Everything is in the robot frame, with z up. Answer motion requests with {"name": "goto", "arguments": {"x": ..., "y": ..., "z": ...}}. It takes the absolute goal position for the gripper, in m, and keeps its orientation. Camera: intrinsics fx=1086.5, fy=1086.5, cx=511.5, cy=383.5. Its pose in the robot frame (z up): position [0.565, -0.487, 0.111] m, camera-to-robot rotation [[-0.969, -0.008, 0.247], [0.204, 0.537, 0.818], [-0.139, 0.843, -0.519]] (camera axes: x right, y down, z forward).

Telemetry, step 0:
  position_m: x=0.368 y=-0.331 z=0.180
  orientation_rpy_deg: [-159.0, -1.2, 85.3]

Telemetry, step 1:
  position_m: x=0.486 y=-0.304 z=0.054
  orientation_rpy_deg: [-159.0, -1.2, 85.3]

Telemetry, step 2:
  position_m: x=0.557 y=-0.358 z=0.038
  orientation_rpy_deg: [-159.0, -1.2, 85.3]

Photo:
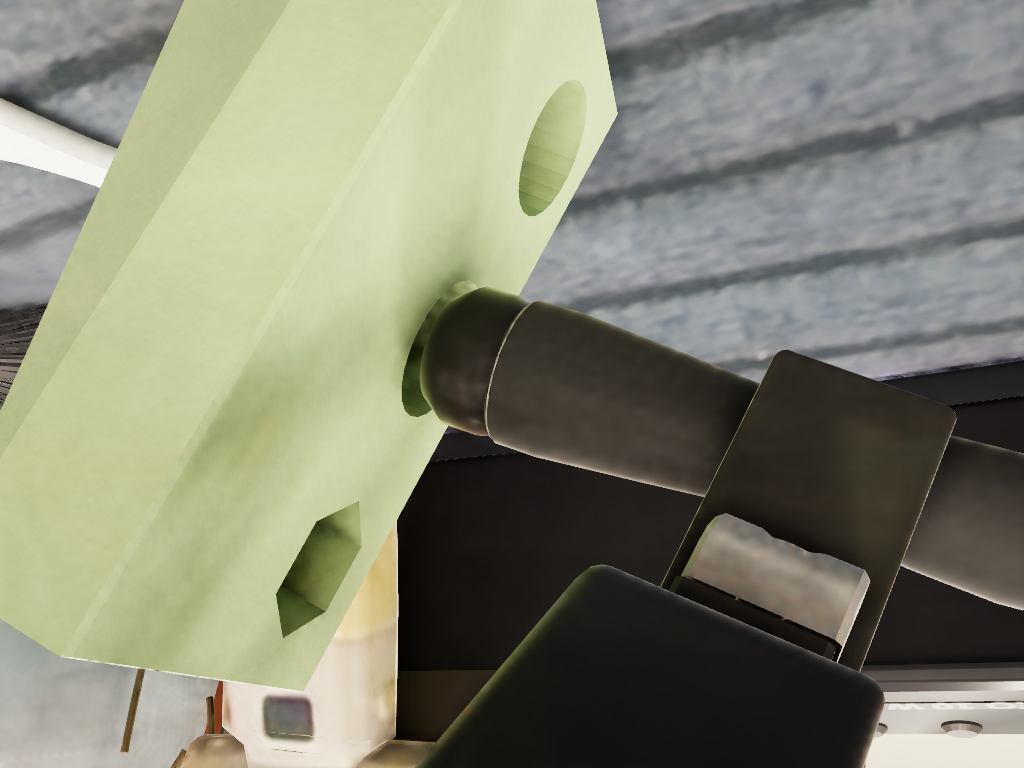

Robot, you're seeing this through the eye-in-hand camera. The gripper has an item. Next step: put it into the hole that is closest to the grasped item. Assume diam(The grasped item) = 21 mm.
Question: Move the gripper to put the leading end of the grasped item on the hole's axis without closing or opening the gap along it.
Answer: {"name": "goto", "arguments": {"x": 0.557, "y": -0.352, "z": 0.035}}
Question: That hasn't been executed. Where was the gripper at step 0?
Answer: x=0.368 y=-0.331 z=0.180
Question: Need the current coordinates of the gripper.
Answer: x=0.557 y=-0.358 z=0.038
